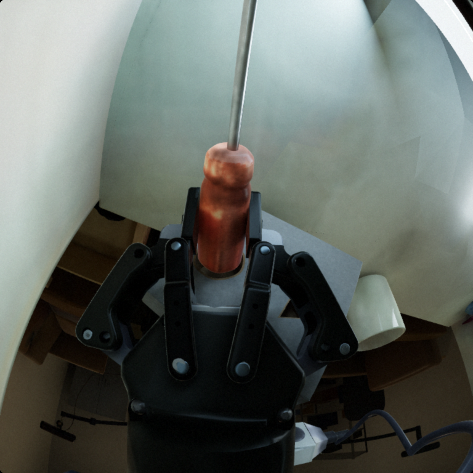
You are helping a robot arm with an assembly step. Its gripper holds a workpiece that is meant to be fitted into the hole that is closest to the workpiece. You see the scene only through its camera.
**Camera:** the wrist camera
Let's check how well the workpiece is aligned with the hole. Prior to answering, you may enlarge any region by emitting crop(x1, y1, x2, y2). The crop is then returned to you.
crop(80, 90, 330, 340)
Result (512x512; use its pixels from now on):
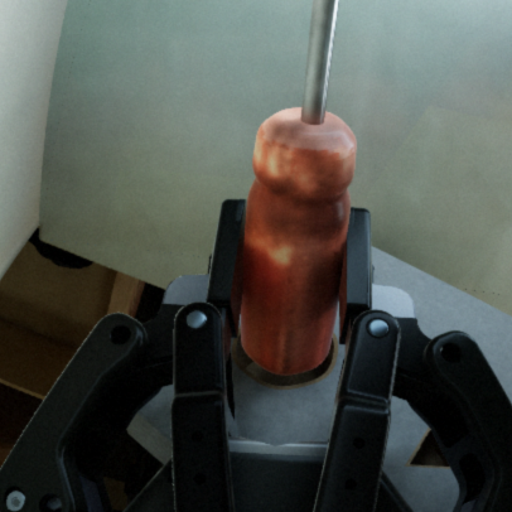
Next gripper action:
It's lined up and straight, so guide it straight in.
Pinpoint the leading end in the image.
(286, 344)
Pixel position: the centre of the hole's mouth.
(285, 346)
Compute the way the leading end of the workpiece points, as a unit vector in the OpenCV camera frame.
[-0.11, 0.70, 0.70]
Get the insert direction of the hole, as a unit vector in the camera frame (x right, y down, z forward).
[-0.10, 0.72, 0.69]
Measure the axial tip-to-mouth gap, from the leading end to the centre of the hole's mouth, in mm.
1 mm
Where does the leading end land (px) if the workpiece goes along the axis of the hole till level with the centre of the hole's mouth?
(286, 345)
